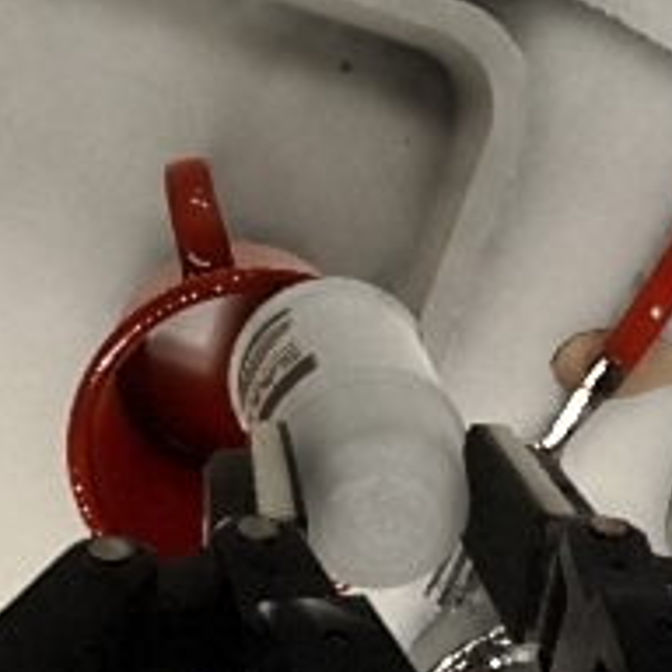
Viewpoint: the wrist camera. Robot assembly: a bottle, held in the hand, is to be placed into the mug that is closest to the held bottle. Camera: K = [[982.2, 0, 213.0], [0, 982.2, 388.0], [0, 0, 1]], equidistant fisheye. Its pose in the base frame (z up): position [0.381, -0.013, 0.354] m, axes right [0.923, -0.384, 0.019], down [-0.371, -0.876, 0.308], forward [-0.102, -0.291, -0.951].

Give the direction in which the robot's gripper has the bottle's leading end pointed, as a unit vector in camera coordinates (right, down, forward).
[-0.03, -0.35, 0.93]

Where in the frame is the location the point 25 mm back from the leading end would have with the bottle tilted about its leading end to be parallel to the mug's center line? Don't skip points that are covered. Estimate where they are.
(346, 412)

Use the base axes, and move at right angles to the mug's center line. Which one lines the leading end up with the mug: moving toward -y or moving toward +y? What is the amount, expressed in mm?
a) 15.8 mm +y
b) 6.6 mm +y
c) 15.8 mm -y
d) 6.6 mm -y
c

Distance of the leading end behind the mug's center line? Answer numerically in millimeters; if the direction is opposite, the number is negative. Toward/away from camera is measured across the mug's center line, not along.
-18.2

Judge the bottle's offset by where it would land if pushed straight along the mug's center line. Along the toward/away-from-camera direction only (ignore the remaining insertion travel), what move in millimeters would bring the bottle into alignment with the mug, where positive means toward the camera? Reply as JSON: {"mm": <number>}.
{"mm": -18.2}

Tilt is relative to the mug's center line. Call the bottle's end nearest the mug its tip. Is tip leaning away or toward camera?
toward

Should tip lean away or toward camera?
away

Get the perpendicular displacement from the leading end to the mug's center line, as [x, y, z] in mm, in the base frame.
[-23.4, -15.8, 0.0]

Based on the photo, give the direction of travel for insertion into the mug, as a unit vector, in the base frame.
[0.00, 0.00, -1.00]

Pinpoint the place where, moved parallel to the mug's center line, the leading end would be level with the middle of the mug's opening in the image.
(324, 364)

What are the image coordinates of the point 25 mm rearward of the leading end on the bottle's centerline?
(346, 417)

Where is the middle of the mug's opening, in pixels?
(257, 458)

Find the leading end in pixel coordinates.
(329, 375)

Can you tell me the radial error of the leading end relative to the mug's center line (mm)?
28.2
